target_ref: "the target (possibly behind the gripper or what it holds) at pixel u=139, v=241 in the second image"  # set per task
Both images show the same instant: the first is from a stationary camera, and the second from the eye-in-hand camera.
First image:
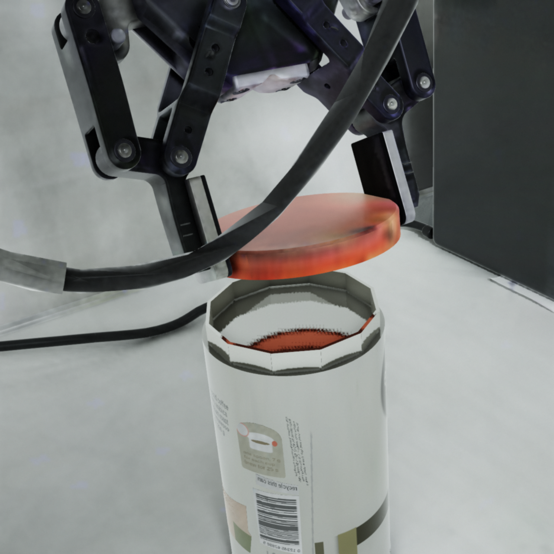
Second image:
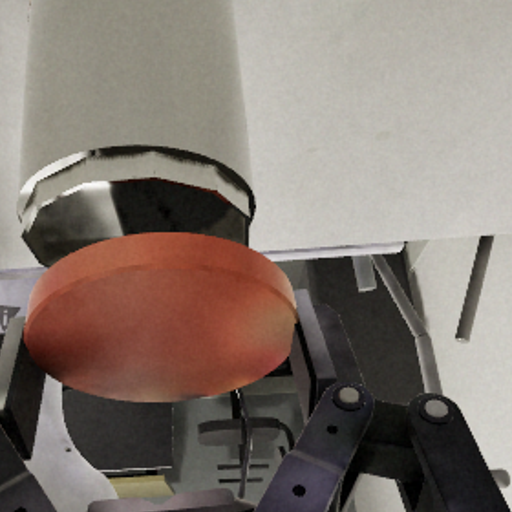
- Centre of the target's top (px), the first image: x=291, y=305
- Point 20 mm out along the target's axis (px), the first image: x=287, y=260
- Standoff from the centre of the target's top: 2.44 cm
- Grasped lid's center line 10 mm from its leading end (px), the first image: x=297, y=220
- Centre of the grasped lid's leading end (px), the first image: x=301, y=245
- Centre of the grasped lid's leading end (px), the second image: x=162, y=315
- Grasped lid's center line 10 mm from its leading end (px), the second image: x=164, y=345
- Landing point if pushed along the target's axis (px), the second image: x=160, y=240
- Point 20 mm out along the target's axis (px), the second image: x=140, y=302
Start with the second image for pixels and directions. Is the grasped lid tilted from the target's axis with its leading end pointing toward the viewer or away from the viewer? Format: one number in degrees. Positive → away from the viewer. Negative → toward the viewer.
10
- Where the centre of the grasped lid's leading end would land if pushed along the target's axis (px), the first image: x=305, y=300
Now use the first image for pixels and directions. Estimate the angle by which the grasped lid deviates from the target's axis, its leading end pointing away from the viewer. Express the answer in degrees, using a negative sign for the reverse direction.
-9
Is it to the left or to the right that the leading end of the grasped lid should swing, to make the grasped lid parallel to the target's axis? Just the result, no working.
Left
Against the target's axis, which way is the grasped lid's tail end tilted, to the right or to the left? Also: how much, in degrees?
4 degrees left
